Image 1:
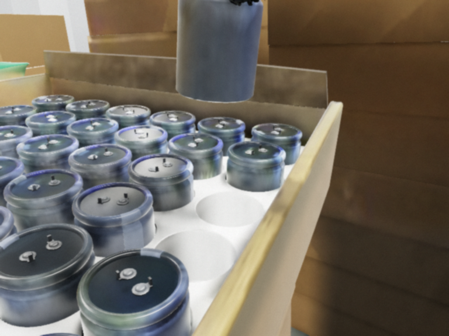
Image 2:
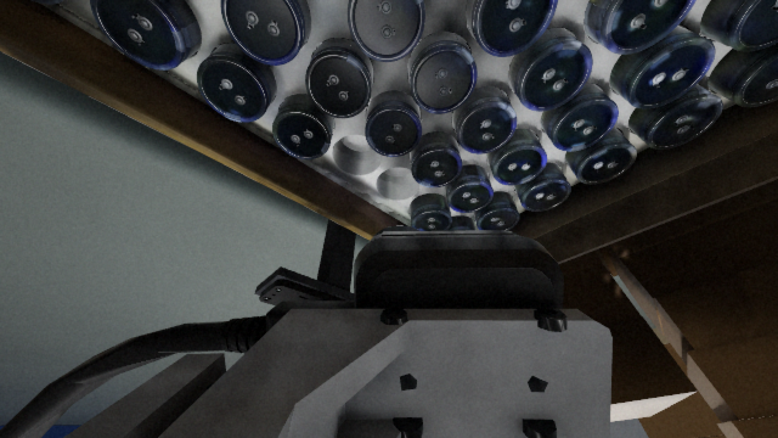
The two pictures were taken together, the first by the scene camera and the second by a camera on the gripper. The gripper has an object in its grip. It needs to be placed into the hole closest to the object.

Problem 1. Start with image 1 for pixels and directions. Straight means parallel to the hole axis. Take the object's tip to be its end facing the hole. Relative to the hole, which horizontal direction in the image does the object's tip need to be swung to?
Right
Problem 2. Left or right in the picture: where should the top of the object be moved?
Left
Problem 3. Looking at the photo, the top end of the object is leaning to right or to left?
right
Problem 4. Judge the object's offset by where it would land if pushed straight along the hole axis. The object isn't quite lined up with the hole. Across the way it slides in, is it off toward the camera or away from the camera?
toward
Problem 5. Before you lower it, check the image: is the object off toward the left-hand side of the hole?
Yes
